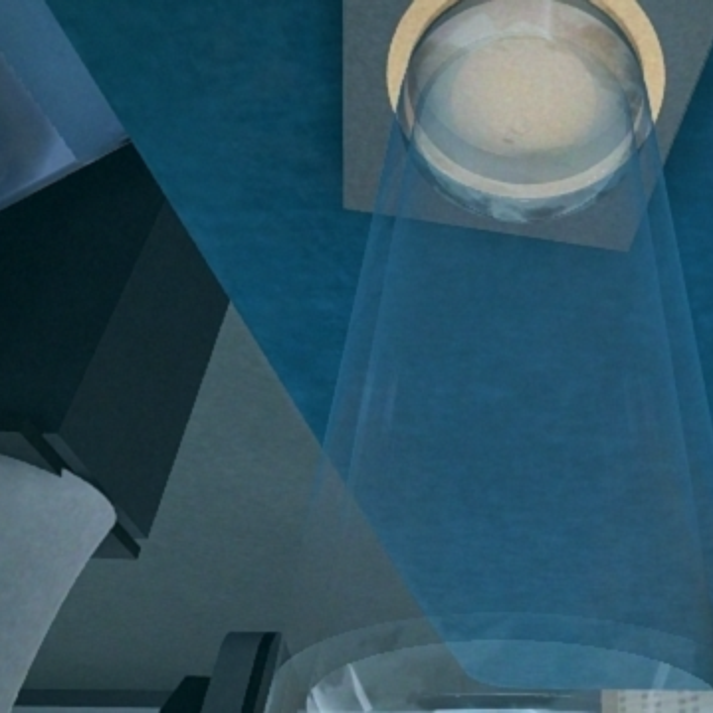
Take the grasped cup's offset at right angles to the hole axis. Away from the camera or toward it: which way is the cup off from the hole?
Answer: toward

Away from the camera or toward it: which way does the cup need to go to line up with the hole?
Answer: away

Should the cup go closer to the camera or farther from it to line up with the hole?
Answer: Farther

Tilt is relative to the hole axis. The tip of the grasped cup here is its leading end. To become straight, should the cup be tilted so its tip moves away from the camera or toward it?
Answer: It should be tilted so its tip moves toward the camera.
